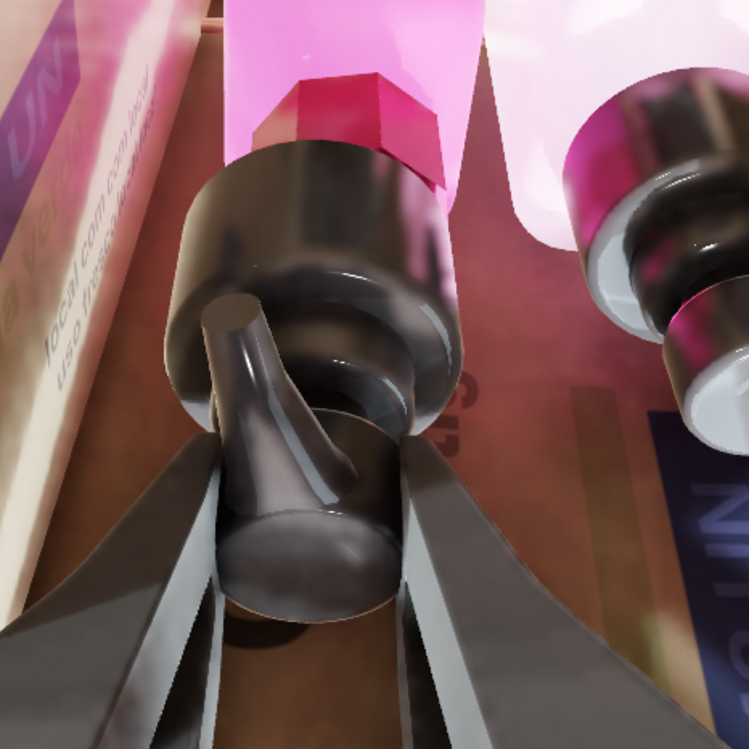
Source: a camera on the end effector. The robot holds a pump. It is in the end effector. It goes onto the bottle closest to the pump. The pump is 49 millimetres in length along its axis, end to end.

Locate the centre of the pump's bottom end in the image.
(315, 251)

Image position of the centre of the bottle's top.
(348, 233)

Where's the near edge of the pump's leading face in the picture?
(315, 139)

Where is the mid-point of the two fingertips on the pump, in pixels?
(310, 478)

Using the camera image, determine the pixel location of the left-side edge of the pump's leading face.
(182, 250)

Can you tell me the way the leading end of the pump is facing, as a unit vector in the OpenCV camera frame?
[0.02, -0.66, 0.75]

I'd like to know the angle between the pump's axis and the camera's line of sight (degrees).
39.6 degrees

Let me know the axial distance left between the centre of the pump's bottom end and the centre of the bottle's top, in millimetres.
8.6 mm

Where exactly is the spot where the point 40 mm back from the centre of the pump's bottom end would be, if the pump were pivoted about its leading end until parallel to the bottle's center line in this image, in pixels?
(308, 494)

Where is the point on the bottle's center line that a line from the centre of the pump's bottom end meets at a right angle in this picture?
(348, 273)

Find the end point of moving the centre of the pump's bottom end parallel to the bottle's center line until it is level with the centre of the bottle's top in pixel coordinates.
(317, 211)

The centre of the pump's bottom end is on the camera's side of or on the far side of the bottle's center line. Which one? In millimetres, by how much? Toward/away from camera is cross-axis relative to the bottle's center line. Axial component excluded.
Camera's side, 3.7 mm

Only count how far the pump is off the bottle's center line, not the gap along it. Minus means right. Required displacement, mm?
-4.4 mm
